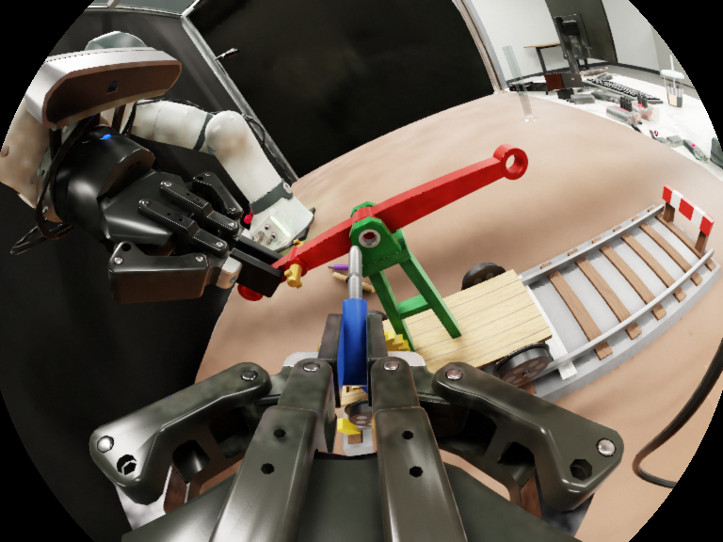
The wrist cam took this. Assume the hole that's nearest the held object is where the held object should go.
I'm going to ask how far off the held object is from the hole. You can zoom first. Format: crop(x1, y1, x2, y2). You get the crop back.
crop(310, 230, 410, 330)
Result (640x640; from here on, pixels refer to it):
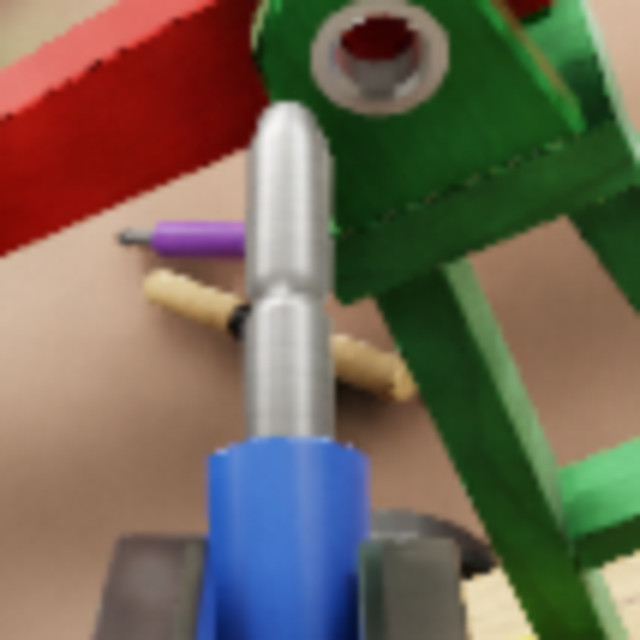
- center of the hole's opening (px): (379, 57)
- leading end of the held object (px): (288, 117)
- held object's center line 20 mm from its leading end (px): (288, 330)
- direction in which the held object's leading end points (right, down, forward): [-0.01, -0.89, 0.46]
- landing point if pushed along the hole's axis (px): (287, 87)
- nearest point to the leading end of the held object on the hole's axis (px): (382, 86)
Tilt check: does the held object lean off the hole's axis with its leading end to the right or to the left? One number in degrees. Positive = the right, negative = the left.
2
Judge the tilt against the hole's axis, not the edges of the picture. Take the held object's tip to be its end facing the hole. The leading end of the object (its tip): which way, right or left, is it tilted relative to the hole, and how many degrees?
Right, 2°
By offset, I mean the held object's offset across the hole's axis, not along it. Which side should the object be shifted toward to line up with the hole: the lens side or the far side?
the lens side
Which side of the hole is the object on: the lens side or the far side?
the far side
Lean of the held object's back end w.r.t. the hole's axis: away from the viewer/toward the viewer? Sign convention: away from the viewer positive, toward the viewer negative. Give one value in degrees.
23
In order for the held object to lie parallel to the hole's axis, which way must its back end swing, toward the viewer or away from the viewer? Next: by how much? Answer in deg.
toward, 23°
